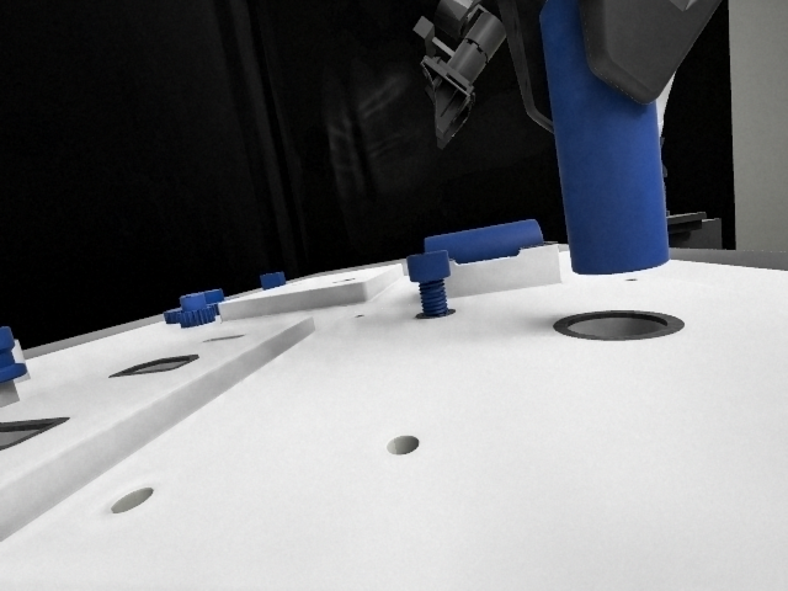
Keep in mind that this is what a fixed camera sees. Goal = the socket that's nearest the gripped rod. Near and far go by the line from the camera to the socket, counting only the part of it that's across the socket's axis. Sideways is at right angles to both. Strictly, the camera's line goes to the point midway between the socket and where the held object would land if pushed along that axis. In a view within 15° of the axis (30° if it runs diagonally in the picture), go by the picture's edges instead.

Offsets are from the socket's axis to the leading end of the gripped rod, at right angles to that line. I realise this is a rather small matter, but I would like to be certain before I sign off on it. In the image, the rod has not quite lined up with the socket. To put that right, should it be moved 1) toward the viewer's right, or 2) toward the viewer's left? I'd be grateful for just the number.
2
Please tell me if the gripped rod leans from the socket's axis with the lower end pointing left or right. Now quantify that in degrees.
right, 1.4°
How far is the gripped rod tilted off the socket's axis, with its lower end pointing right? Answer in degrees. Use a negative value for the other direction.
1.4
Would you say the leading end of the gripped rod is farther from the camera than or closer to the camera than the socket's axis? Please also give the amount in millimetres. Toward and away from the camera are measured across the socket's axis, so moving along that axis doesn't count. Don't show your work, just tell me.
farther, 1.8 mm
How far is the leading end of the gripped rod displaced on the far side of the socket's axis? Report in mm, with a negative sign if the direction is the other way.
1.8
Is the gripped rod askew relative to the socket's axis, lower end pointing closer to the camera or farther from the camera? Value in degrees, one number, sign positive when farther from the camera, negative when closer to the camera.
1.4
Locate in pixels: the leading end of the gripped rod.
[617, 267]
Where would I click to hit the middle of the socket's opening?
[613, 323]
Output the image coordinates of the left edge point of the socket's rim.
[565, 324]
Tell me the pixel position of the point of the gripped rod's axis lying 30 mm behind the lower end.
[600, 108]
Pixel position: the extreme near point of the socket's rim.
[613, 336]
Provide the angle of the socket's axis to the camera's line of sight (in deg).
74.3°
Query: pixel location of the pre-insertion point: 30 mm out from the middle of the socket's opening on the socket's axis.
[600, 169]
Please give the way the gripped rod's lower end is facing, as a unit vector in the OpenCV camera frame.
[0.20, 0.97, 0.14]
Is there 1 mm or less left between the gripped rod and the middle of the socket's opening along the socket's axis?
no
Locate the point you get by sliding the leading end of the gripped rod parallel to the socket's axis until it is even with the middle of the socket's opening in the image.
[622, 320]
